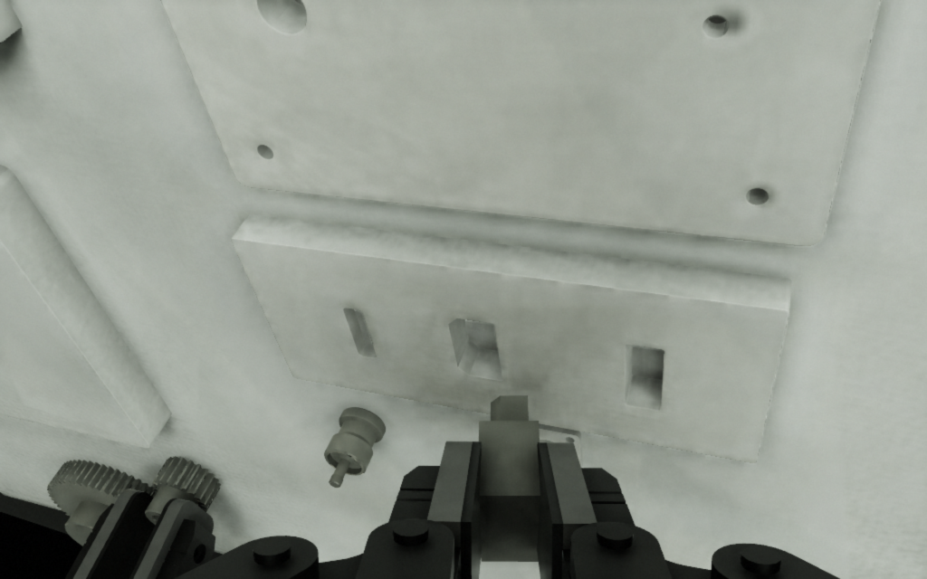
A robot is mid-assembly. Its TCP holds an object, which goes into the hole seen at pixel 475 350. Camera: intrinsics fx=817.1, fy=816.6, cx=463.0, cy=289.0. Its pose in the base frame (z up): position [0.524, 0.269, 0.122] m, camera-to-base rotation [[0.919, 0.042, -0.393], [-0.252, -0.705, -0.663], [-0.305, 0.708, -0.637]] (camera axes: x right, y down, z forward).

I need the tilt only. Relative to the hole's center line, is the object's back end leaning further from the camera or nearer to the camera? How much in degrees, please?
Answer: Nearer, 12°

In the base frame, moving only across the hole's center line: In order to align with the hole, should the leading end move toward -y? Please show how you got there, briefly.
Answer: Move to the right ≈ -12.4 mm, along [0.90, -0.43, 0.00]
Move further from the camera ≈ -2.2 mm, along [-0.43, -0.90, 0.00]
y: -12.4 × -0.43 + -2.2 × -0.9 = 7.3 mm
Answer: No

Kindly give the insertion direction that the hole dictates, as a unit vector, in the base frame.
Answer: [0.00, 0.00, -1.00]

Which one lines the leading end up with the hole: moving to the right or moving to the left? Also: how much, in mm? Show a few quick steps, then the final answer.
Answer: Leading end at (509, 422), hole at (475, 350)
Gap along the axis ≈ 13.1 mm
Pushed straight in, it lands at (525, 374)
Its miss has a component of 55.6 px to the right
Scale that way ≈ 4.5 px/mm
Offset = 55.6 / 4.5 = 12.4 mm
Answer: Left, 12.4 mm

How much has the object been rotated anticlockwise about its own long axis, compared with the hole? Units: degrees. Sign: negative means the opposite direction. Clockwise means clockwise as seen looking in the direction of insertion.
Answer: -3

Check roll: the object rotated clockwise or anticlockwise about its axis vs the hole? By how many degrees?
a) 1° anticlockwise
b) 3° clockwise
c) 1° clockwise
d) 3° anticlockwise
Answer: b

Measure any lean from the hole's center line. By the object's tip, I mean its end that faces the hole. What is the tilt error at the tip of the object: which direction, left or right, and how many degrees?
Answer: Left, 13°

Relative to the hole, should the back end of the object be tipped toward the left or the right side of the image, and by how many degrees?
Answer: Toward the left side, 13 degrees

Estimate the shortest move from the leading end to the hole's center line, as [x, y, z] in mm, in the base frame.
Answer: [-10.3, 7.2, 0.0]

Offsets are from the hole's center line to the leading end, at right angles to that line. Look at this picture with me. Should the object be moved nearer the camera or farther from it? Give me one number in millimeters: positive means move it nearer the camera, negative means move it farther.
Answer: +2.2 mm

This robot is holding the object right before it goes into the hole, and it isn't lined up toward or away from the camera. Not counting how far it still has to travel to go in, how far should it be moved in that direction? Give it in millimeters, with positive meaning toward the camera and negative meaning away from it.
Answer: +2.2 mm

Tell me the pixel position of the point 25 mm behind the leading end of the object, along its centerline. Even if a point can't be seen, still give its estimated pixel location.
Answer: (510, 522)

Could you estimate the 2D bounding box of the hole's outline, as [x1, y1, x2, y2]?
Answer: [449, 319, 502, 381]

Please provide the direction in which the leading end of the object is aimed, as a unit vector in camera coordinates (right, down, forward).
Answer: [0.04, -0.63, 0.77]

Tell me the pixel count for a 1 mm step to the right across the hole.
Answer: 4.5

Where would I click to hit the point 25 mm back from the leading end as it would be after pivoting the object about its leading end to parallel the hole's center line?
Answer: (475, 527)

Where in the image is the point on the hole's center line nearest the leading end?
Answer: (457, 397)
